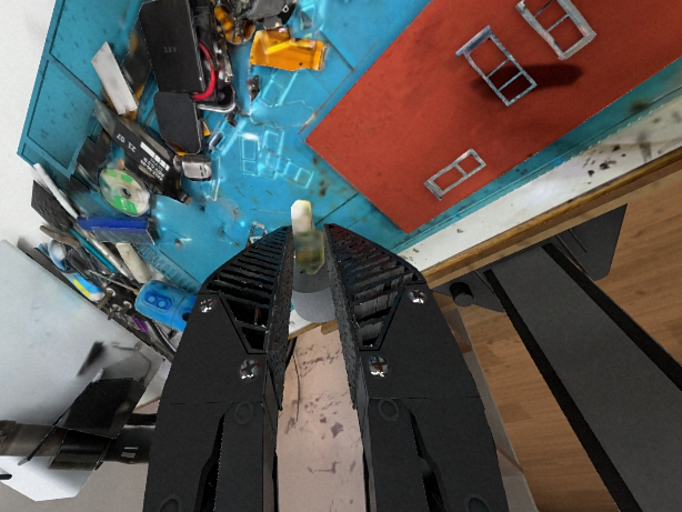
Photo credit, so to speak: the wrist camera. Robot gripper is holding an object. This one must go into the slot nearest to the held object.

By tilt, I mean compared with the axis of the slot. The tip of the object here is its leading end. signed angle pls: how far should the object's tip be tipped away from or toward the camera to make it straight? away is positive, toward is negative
-4°
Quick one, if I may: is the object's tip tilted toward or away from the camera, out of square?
Away
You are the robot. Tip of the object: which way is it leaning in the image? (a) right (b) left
b
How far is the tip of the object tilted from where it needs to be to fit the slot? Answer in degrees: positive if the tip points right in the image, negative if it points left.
-4°
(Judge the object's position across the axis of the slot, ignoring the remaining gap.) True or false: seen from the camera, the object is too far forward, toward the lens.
True
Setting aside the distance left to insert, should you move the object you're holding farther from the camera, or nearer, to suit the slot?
Farther
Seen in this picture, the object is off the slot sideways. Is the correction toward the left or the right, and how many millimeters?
Toward the right, 1.4 mm
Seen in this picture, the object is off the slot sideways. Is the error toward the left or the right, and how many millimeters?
Toward the left, 1.4 mm
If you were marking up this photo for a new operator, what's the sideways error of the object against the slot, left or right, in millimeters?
Left, 1.4 mm
